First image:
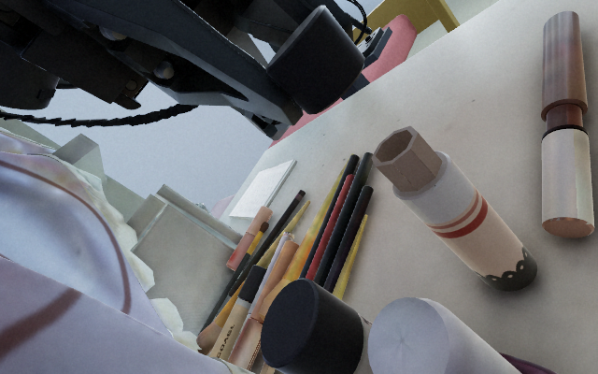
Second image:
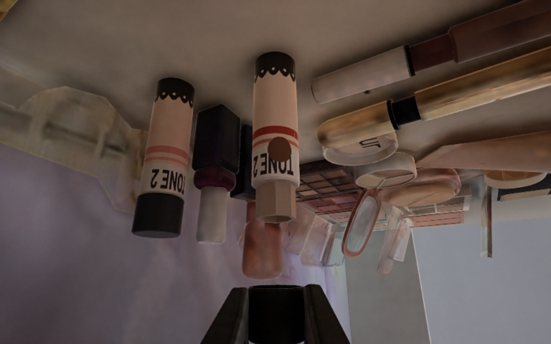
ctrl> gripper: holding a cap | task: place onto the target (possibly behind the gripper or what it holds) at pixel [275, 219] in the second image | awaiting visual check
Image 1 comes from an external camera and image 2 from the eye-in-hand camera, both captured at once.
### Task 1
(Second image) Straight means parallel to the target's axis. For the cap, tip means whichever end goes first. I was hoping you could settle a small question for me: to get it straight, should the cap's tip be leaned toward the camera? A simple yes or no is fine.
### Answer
No
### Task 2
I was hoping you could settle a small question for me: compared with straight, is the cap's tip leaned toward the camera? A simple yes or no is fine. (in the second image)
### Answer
Yes
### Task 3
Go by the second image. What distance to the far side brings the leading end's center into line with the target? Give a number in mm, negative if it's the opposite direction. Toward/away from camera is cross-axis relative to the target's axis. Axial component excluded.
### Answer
2
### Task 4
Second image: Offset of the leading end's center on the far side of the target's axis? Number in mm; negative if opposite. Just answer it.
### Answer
-2
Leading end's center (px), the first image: [335, 87]
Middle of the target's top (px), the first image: [392, 146]
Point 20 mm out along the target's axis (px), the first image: [346, 96]
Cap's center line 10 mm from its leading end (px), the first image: [309, 57]
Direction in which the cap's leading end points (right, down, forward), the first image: [0.70, 0.57, 0.42]
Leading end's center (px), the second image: [276, 286]
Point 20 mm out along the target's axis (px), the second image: [276, 275]
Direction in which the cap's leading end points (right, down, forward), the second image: [-0.01, -0.96, 0.29]
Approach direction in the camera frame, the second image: [-0.01, -0.93, 0.36]
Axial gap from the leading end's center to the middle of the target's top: 24 mm
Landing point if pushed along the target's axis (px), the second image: [275, 218]
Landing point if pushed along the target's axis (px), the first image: [389, 145]
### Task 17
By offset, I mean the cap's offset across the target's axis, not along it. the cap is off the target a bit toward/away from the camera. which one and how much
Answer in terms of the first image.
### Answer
away, 1 mm
